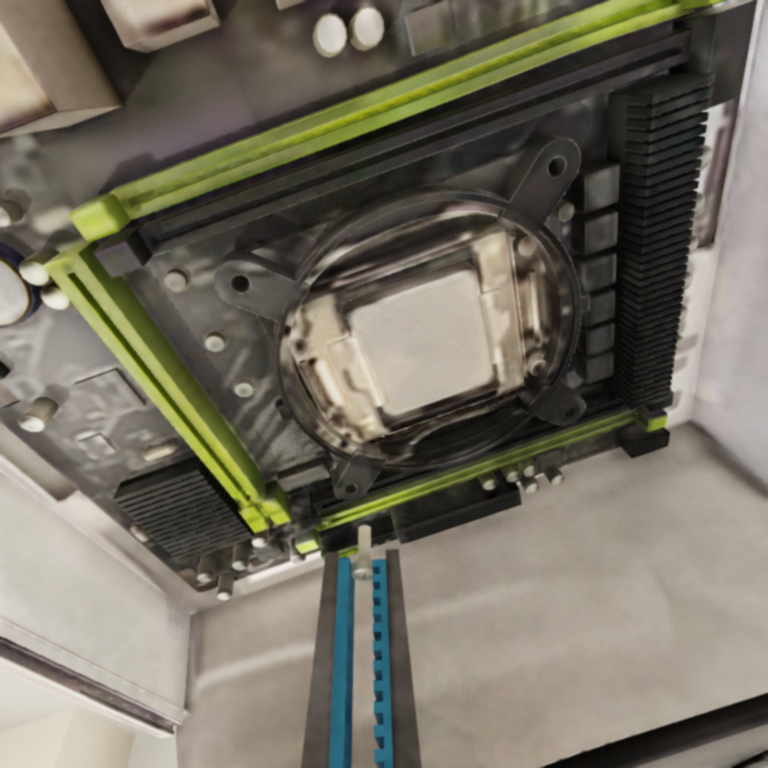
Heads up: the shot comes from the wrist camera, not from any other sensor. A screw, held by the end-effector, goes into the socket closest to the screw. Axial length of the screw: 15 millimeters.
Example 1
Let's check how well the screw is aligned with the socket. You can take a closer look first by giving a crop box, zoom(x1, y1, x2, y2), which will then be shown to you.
zoom(240, 440, 420, 620)
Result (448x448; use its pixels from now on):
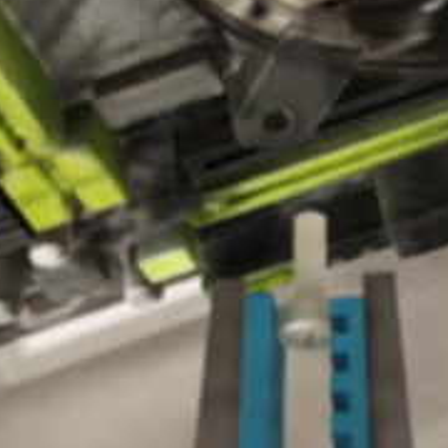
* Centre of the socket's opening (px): [276, 123]
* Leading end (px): [310, 216]
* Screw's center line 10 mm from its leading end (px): [310, 295]
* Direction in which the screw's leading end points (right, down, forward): [-0.03, -0.69, 0.73]
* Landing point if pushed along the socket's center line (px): [292, 113]
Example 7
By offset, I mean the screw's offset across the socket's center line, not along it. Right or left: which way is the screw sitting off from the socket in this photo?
right
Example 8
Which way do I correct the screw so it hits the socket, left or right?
left
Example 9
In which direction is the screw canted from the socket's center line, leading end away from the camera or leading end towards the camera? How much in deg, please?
8° towards
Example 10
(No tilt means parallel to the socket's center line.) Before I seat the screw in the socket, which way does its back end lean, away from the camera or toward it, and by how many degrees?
Away from the camera, by 8 degrees.
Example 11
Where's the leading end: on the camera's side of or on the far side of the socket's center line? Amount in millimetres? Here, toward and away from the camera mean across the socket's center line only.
1.4 mm to the camera's side
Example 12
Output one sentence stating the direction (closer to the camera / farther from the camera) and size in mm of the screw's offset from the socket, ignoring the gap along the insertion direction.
The screw is 1.4 mm closer to the camera.
